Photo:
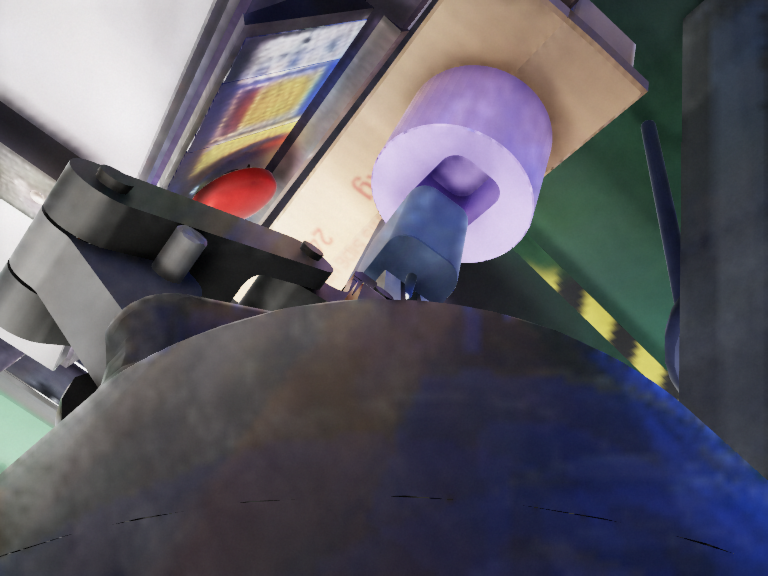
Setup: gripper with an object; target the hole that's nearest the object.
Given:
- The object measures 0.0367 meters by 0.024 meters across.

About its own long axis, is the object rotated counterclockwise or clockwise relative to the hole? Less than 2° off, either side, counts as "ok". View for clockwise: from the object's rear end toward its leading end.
counterclockwise
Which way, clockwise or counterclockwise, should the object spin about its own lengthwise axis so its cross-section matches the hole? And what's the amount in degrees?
clockwise, 4°
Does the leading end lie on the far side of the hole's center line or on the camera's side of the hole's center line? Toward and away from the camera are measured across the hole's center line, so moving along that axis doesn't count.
far side
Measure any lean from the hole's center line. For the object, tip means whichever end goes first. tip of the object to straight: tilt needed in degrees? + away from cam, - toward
-19°
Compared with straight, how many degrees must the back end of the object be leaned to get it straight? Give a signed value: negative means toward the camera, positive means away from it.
+19°
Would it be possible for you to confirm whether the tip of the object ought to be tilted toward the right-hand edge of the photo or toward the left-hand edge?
It ought to be tilted toward the right-hand edge.
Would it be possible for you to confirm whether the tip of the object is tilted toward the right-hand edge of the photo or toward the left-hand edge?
It is tilted toward the left-hand edge.
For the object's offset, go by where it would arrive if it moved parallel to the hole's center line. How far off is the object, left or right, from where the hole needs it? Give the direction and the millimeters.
5.2 mm left
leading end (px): (418, 234)
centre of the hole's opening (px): (449, 200)
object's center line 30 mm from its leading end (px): (405, 269)
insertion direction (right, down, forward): [0.32, -0.67, 0.67]
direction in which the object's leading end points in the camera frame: [0.18, -0.45, 0.88]
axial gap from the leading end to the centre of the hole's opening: 18.9 mm
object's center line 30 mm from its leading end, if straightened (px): (392, 290)
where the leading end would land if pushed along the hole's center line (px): (432, 204)
